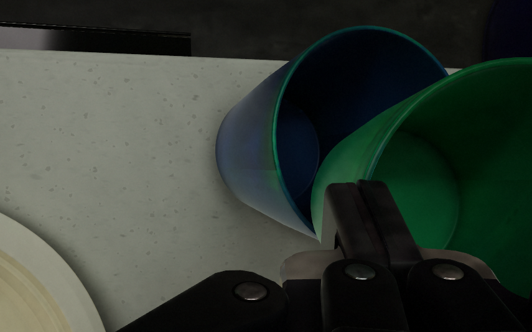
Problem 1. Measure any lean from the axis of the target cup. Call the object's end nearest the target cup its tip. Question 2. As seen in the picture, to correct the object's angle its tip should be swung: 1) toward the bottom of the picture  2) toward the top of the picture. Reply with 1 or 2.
1
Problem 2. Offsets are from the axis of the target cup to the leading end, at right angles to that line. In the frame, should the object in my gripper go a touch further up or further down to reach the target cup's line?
up
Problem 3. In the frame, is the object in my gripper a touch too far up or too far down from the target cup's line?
down
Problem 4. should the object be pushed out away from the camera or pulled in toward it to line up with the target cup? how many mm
pushed out away from the camera, 3.2 mm
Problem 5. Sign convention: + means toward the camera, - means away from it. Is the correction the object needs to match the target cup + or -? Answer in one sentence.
The correction is -.
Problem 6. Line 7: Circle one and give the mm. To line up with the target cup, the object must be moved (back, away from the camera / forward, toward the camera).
Back, away from the camera, 3.2 mm
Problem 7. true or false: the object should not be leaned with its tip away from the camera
true
